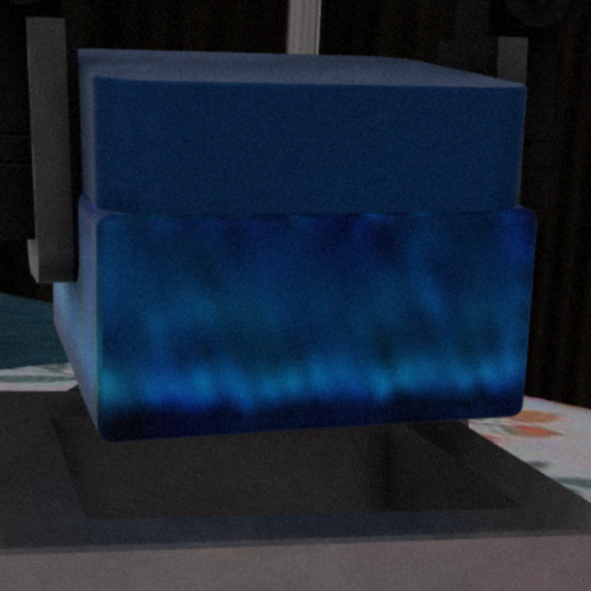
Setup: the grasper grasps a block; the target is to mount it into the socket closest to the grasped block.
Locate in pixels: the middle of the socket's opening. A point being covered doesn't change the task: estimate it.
(267, 458)
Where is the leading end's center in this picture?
(270, 370)
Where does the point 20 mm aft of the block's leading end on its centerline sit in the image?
(272, 251)
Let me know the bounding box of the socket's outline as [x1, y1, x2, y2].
[50, 415, 527, 520]
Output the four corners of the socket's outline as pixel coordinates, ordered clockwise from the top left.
(50, 416), (393, 415), (527, 508), (85, 520)
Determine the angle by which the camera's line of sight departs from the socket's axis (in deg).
76
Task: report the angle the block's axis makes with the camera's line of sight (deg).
73
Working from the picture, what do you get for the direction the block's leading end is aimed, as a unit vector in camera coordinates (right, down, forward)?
[-0.05, 0.94, 0.33]
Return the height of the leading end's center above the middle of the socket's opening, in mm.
14.7
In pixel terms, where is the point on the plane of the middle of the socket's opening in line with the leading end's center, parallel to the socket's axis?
(266, 456)
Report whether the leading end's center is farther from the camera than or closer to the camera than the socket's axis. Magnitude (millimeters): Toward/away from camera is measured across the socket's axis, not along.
1.0 mm farther
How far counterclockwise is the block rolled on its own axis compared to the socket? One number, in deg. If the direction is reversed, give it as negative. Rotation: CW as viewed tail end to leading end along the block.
1
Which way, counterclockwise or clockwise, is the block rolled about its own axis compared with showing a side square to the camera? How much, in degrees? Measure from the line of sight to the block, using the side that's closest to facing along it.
14° counterclockwise
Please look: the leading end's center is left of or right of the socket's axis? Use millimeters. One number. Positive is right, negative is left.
-0.2
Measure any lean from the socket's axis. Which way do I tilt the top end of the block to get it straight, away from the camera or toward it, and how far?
Away from the camera, 6 degrees
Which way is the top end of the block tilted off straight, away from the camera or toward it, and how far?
Toward the camera, 6 degrees
